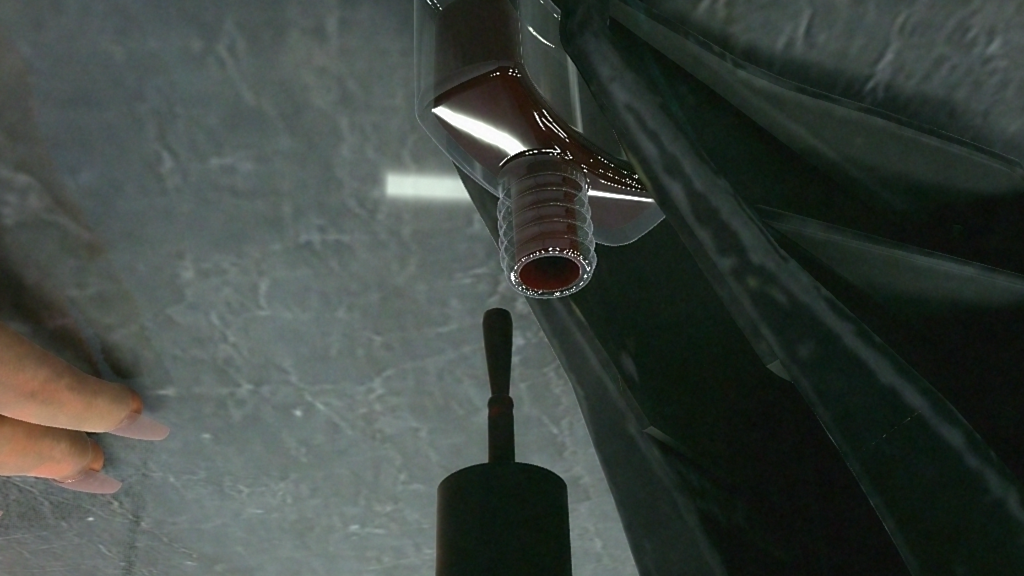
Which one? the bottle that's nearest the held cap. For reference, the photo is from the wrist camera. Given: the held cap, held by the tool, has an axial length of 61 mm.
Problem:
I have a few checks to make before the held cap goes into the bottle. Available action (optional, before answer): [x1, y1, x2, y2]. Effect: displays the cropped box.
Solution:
[350, 210, 670, 530]
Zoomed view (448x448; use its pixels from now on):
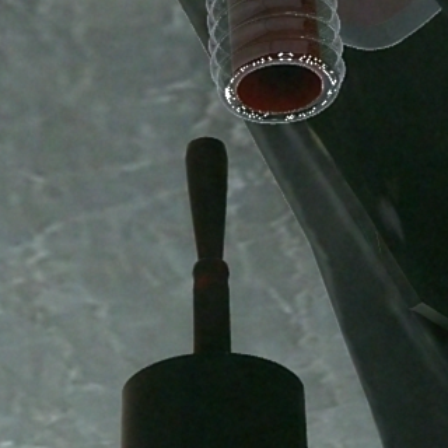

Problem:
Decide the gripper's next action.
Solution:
Tilt the held cap's tail end 2.3° to the far side, pivoting on its leading end. Shift the held cap 7 mm right and 8 mm to the near side. Then slide it straight in.
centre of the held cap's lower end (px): (206, 143)
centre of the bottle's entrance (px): (279, 89)
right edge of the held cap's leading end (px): (227, 143)
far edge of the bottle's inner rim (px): (279, 112)
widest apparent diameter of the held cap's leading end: 42 px
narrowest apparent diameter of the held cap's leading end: 24 px
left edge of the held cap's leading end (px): (184, 144)
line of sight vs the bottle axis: 55.8°
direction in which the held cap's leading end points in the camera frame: [-0.02, -0.81, 0.59]
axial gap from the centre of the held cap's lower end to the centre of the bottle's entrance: 0 mm
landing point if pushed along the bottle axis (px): (206, 140)
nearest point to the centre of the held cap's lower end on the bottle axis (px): (279, 92)
